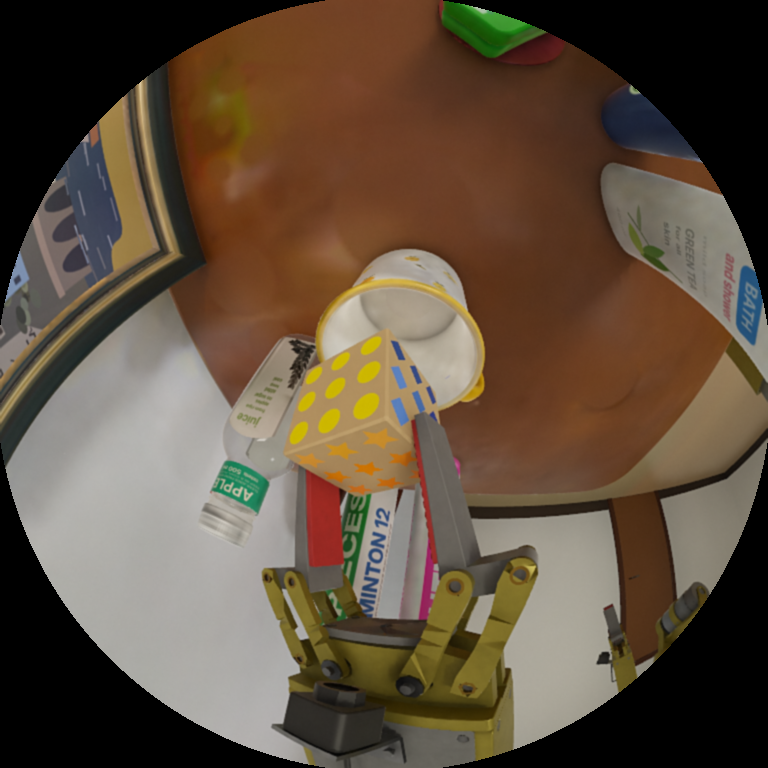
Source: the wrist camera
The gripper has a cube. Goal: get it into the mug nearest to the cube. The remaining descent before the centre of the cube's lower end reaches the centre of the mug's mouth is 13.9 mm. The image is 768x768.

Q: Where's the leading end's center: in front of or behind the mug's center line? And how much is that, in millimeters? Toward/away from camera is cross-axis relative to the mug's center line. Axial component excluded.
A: 8.0 mm behind

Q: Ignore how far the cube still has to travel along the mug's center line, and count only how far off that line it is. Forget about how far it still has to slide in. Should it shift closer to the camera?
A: Yes
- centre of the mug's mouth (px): (397, 360)
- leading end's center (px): (372, 381)
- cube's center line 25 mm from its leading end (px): (370, 415)
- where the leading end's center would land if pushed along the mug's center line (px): (376, 366)
